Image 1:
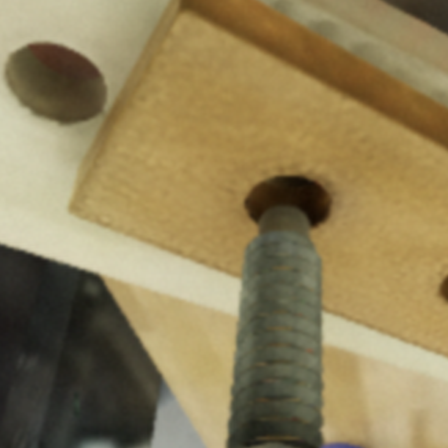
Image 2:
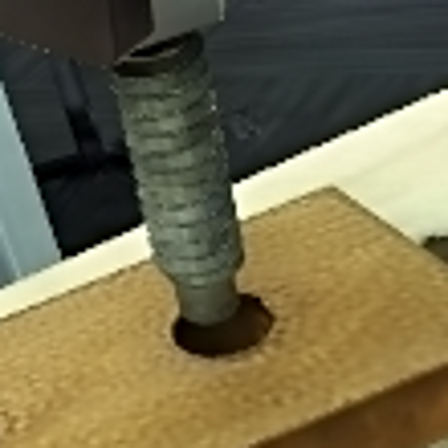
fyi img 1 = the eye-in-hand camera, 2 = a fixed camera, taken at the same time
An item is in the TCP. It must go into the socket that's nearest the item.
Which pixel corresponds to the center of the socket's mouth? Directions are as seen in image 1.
[289, 206]
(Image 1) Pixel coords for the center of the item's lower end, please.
[284, 222]
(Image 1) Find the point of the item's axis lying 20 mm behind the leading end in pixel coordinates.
[279, 330]
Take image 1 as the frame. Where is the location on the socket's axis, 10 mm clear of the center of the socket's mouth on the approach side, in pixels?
[286, 261]
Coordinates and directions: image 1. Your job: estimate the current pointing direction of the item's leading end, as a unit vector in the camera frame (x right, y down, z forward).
[0.04, -0.75, 0.66]
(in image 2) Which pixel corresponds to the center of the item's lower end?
[209, 307]
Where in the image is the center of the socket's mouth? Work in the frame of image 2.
[221, 323]
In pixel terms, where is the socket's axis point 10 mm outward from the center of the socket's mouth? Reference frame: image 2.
[200, 254]
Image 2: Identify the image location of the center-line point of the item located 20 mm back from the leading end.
[180, 171]
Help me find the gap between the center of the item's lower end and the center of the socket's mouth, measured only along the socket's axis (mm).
2
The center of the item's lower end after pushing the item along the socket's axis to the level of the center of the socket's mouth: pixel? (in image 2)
[212, 317]
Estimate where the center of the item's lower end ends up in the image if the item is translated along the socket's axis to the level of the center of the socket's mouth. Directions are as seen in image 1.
[284, 214]
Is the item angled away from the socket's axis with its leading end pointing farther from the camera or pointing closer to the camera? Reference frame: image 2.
farther
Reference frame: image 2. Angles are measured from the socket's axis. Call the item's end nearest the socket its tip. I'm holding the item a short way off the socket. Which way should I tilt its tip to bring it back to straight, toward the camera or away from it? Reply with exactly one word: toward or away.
toward
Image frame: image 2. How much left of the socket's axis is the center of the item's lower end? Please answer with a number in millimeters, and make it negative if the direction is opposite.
1
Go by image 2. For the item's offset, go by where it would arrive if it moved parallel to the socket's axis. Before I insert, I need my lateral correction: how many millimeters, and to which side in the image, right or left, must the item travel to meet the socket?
1 mm, right
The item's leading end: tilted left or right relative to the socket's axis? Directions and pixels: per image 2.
left
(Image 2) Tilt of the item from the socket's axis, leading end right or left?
left
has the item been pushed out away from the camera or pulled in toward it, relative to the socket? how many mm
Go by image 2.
pushed out away from the camera, 2 mm
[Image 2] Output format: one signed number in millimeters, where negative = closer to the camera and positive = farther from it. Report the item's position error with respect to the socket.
2
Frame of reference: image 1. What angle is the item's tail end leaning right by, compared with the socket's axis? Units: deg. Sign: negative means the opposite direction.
0
